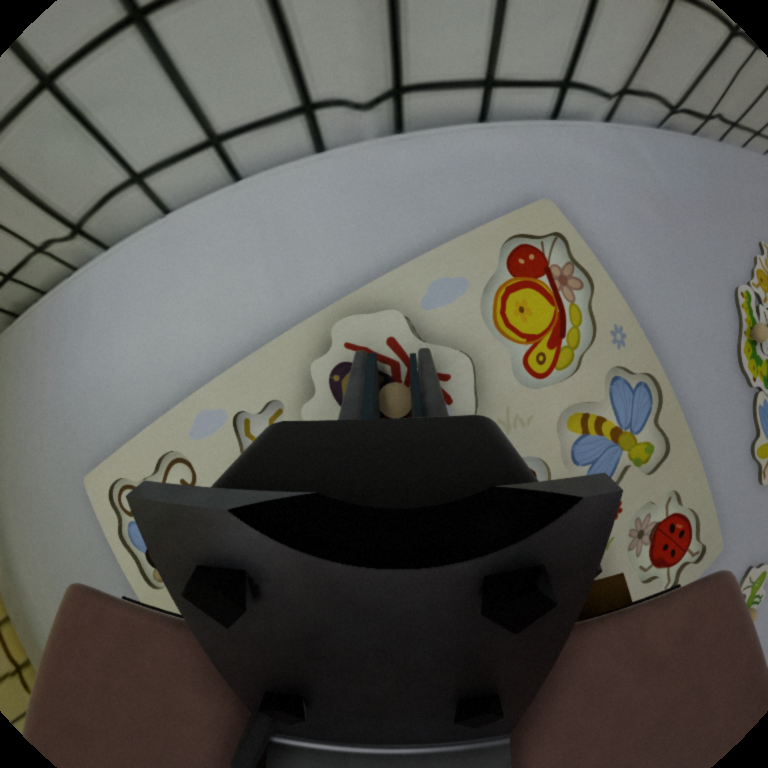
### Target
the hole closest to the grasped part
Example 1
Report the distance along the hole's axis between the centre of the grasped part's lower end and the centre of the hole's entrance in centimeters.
Hard to tell when looking along the axis: probably 0.20 to 1.70 cm. A look from the side would help.
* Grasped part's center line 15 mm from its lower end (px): (387, 399)
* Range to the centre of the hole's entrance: 13.7 cm
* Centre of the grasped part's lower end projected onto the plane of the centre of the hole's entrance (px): (389, 397)
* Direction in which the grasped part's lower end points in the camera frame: [0.04, -0.03, 1.00]
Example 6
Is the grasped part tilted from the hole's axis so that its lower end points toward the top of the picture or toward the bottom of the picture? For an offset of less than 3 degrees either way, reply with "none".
Up
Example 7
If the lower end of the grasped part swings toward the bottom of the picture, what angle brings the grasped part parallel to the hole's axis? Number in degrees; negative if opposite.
+8
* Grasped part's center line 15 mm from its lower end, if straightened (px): (386, 392)
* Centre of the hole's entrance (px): (397, 392)
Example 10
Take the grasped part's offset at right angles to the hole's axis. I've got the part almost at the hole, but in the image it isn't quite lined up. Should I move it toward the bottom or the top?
top
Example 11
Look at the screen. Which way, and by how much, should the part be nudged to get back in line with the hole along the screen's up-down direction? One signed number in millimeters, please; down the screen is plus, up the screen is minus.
-1.9 mm
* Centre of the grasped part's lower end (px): (388, 396)
